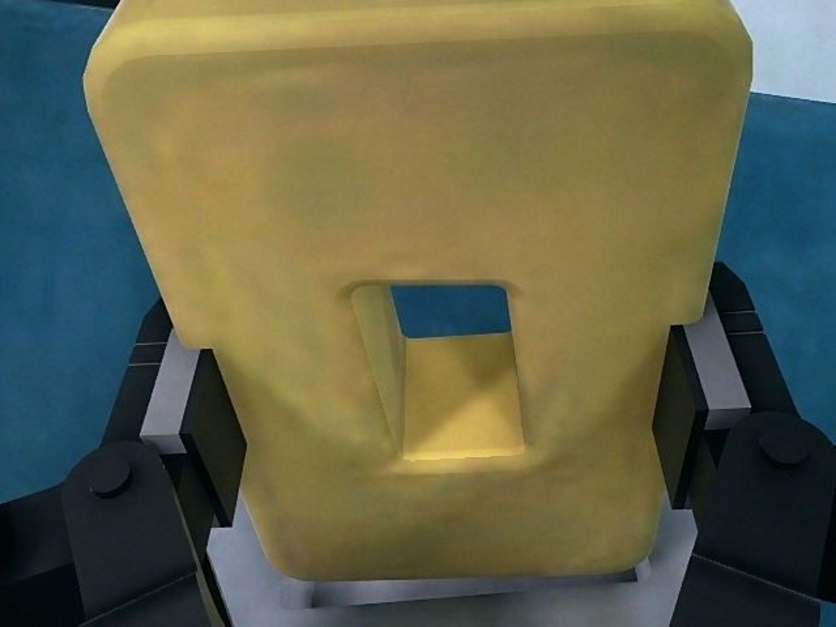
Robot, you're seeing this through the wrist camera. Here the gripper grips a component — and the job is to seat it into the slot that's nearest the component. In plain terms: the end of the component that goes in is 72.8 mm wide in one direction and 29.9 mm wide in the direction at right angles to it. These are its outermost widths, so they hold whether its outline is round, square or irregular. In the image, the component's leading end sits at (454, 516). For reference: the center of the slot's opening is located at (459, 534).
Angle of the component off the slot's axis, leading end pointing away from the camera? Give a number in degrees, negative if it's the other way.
11

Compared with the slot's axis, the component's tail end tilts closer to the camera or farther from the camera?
closer

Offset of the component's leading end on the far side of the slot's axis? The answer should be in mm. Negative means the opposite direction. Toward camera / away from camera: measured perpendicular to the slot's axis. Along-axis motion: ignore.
0.0

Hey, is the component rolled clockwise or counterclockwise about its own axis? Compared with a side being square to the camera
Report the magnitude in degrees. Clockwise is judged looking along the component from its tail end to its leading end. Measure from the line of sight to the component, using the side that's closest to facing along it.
clockwise, 1°

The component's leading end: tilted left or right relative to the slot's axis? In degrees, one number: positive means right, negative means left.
-5

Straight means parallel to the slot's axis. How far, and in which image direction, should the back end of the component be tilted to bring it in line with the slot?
5° to the left
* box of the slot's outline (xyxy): [277, 465, 653, 611]
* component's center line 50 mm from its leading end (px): (447, 350)
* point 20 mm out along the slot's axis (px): (446, 465)
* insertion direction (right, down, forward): [0.15, 0.82, 0.55]
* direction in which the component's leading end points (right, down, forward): [0.05, 0.71, 0.70]
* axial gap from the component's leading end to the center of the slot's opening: 5.6 mm
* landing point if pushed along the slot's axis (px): (457, 534)
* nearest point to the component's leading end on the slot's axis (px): (455, 516)
